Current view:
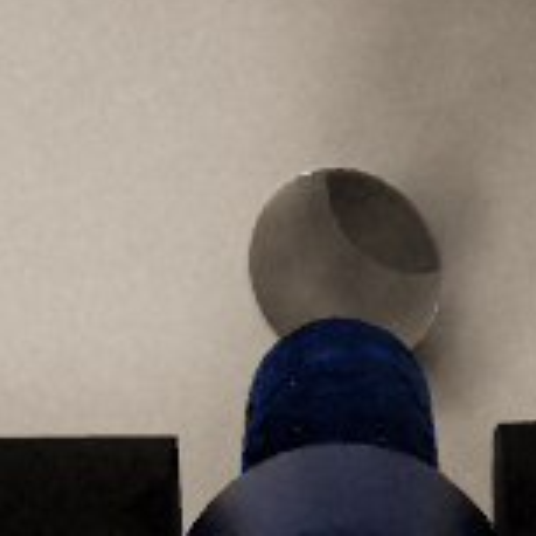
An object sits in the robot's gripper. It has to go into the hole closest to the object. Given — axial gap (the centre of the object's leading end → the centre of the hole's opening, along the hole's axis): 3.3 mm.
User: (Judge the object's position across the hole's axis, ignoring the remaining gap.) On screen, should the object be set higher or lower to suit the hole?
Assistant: higher

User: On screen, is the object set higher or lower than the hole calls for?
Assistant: lower

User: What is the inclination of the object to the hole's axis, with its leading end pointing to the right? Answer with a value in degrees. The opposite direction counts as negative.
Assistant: -15

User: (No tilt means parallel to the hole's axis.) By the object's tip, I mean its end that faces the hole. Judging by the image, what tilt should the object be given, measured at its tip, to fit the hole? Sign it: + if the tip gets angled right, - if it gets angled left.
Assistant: 15°

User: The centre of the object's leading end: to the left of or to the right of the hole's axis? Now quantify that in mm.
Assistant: 1 mm right
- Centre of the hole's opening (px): [343, 269]
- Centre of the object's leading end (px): [338, 406]
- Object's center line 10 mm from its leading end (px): [340, 500]
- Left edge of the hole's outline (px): [249, 260]
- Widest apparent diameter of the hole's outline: 203 px
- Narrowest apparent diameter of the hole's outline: 183 px
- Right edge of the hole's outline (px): [439, 278]
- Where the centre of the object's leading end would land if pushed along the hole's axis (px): [356, 380]
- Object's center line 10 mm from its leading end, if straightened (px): [276, 498]
